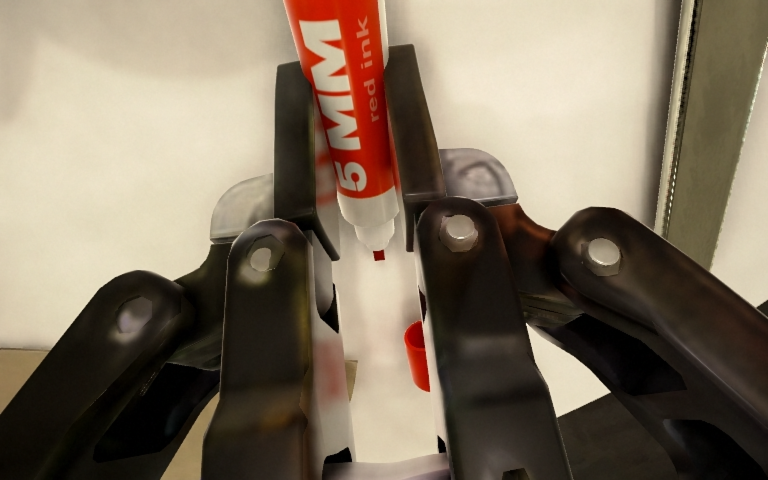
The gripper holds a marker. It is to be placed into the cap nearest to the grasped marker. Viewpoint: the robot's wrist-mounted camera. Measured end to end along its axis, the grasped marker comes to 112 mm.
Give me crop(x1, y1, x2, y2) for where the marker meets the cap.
crop(280, 190, 530, 440)
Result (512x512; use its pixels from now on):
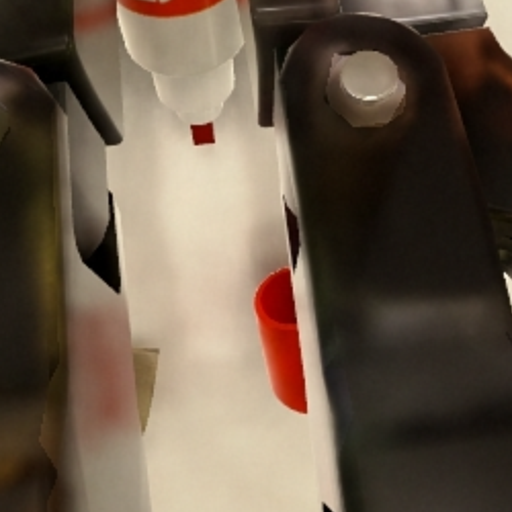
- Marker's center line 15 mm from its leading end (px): [191, 67]
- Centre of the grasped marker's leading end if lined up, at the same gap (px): [245, 127]
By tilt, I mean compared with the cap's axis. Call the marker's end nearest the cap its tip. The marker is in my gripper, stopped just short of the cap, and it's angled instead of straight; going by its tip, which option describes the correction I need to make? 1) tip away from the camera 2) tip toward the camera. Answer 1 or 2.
2
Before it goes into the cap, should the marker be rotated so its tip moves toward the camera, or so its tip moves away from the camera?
It should be rotated so its tip moves toward the camera.
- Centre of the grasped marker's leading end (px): [204, 136]
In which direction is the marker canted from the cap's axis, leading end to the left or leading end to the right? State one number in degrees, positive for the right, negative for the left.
-6
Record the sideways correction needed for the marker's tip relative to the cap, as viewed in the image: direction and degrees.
Right, 6°
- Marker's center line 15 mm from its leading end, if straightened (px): [177, 55]
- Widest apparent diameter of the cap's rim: 66 px
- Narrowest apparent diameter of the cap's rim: 52 px
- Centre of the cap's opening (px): [293, 296]
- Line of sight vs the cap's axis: 41 degrees
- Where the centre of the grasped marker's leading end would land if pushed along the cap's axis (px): [258, 303]
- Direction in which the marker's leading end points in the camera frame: [0.10, 0.67, 0.73]
